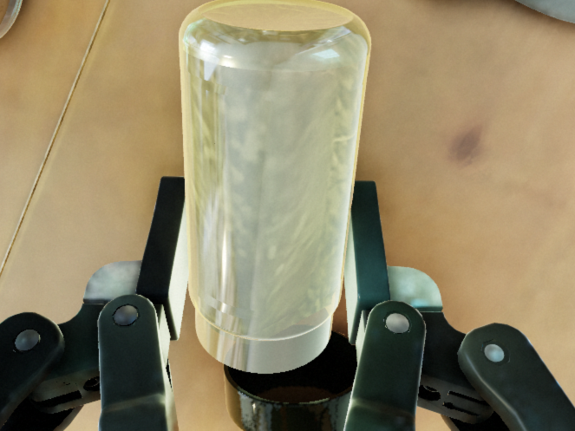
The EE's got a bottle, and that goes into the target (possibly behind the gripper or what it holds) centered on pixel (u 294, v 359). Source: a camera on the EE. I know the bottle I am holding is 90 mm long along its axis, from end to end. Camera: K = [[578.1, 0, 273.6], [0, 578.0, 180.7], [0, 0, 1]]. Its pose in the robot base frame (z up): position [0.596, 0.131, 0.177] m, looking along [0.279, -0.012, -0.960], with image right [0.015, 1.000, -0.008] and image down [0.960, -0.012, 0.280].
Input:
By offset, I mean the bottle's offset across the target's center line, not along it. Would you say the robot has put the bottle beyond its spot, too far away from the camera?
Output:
No
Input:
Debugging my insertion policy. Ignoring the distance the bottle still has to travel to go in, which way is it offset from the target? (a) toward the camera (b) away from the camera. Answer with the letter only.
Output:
a
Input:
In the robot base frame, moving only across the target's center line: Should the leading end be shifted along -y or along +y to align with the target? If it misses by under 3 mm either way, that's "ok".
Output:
+y
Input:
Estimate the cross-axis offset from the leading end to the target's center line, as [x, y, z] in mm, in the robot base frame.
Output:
[-0.1, 8.9, -4.1]
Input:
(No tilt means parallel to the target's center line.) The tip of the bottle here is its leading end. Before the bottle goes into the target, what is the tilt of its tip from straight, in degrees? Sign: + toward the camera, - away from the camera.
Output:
-13°
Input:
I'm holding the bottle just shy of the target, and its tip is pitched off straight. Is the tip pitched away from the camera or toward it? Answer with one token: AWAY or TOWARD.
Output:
AWAY
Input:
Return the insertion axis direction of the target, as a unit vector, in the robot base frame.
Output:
[1.00, 0.01, 0.01]
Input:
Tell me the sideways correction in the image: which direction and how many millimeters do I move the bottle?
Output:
Right, 8.9 mm
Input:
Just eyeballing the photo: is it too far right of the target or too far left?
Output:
It's too far left.
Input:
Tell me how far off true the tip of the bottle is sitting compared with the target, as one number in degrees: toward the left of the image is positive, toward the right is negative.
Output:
4°
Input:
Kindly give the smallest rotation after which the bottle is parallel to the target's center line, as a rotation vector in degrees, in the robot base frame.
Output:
[0, -12, 4]
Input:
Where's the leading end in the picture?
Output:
(263, 321)
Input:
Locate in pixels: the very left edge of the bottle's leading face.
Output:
(195, 320)
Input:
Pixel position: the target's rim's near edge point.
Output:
(297, 403)
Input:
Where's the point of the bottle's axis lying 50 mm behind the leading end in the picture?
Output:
(269, 170)
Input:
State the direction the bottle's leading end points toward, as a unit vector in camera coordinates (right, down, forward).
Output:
[-0.04, 0.88, 0.48]
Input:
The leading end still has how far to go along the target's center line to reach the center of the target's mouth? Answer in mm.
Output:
15.6 mm
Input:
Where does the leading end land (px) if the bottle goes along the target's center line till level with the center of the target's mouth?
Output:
(265, 368)
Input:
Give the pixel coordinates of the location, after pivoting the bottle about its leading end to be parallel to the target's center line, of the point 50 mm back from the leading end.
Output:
(257, 156)
